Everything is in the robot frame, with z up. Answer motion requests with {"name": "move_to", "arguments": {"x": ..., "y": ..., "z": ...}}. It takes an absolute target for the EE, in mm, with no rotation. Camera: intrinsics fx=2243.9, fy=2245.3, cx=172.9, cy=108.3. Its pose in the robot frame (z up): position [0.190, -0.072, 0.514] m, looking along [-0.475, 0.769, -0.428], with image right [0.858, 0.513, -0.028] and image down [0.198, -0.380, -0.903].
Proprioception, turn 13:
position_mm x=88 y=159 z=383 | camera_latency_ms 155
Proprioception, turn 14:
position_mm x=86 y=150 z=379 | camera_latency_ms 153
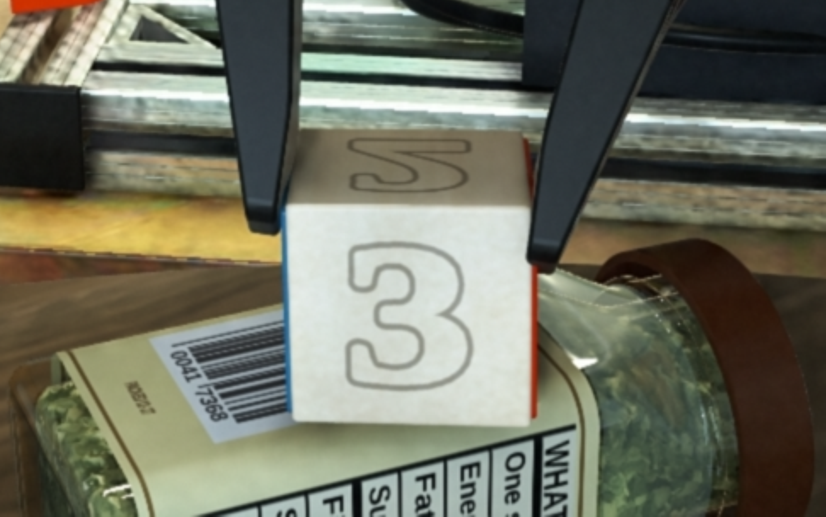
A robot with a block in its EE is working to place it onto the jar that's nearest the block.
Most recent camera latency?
153 ms
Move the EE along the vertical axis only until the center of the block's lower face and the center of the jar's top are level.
{"name": "move_to", "arguments": {"x": 86, "y": 150, "z": 375}}
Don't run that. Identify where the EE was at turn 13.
x=88 y=159 z=383
